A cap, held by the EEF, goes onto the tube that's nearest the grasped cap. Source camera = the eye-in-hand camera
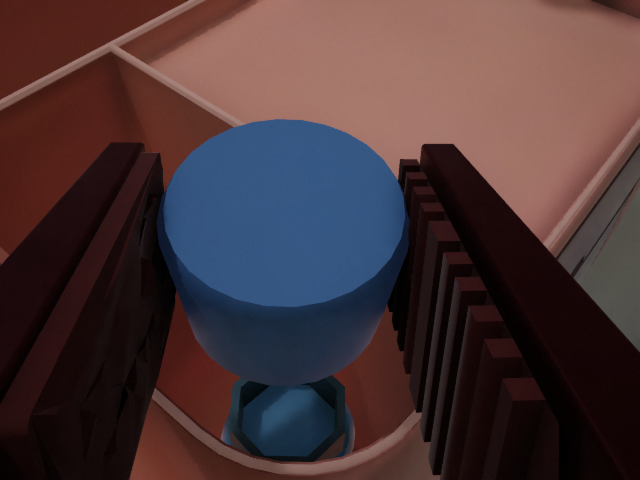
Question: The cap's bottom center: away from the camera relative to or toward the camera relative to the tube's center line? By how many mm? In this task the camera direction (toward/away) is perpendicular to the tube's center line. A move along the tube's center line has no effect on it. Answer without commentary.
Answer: away, 1.8 mm

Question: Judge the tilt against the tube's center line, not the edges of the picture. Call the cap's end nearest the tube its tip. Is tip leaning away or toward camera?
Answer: away

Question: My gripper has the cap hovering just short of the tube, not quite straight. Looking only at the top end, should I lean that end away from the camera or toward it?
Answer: Away from the camera.

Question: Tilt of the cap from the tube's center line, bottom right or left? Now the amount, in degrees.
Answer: left, 1°

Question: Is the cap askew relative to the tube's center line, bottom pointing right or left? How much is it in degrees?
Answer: left, 1°

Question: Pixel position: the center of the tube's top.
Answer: (288, 407)

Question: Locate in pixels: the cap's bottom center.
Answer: (285, 301)

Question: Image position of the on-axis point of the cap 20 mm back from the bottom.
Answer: (285, 208)

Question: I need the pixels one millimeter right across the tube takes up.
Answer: 5.9

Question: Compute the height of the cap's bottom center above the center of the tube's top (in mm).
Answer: 28.8 mm

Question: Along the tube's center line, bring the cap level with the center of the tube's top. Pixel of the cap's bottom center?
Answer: (287, 397)

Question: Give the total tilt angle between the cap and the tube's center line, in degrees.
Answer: 4°
